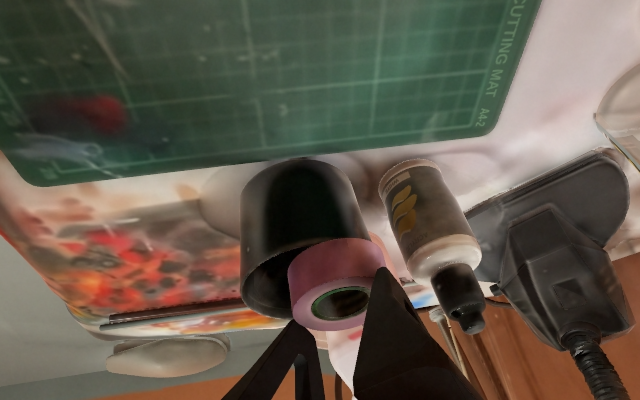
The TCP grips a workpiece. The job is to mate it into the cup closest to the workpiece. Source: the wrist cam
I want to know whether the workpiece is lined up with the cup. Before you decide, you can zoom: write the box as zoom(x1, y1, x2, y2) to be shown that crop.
zoom(210, 30, 520, 340)
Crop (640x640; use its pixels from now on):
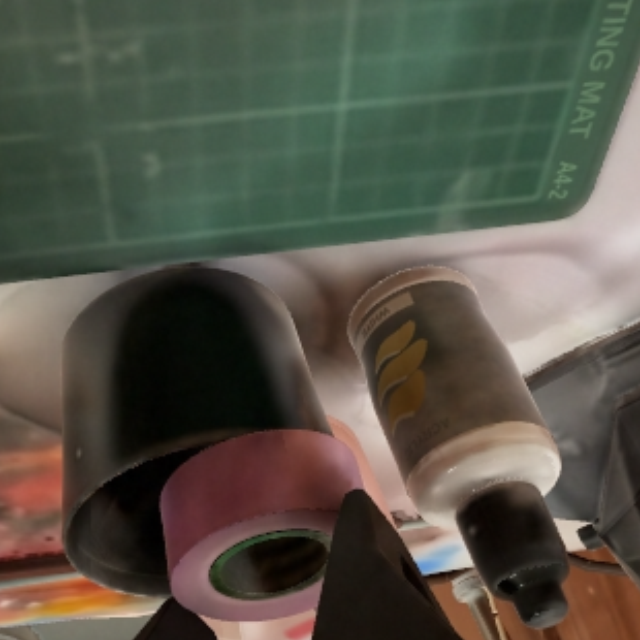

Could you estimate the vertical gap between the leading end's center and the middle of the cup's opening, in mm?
1 mm

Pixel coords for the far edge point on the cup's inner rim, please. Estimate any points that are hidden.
[227, 590]

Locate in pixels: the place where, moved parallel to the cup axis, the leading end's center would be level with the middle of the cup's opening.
[259, 485]

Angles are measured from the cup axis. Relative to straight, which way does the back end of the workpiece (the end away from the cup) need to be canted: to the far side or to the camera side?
Far side

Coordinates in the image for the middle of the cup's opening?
[211, 527]

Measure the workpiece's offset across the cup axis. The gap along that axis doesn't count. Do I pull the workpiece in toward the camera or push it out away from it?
Push it out away from the camera, 13 mm.

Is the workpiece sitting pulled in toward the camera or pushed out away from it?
Pulled in toward the camera, 13 mm.

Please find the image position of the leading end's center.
[260, 491]

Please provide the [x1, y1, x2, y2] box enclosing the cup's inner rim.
[67, 442, 349, 596]

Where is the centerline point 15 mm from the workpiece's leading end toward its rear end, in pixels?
[275, 553]

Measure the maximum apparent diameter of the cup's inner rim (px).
285 px

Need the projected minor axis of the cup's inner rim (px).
146 px

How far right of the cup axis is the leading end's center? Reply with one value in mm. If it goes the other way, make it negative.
12

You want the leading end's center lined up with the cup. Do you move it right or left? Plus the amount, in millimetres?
Left, 12 mm
